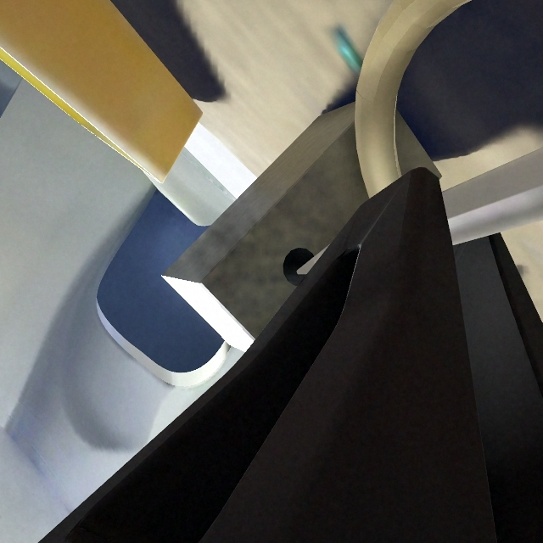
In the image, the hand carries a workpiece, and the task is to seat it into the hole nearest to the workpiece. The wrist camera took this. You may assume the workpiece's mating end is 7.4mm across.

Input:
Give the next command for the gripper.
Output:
Swing the workpiece's rear end 12 deg down in the image, pivoting on its leading end. Move the workpiece 1.1 mm up in the image and 1.9 mm away from the camera. Then push it straight in.
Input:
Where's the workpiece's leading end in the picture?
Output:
(298, 271)
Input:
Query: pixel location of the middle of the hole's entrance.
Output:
(300, 267)
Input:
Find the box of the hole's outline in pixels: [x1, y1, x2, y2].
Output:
[283, 247, 316, 286]
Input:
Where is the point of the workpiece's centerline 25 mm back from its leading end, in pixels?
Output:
(363, 248)
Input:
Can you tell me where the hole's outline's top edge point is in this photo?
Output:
(302, 247)
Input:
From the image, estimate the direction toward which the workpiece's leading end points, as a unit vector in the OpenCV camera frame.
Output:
[-0.42, 0.17, 0.89]
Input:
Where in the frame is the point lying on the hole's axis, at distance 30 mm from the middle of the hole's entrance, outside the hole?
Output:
(383, 273)
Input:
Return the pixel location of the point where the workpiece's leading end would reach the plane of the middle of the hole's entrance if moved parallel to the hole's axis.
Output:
(292, 271)
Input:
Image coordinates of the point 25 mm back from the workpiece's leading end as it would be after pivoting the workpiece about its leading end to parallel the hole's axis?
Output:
(366, 278)
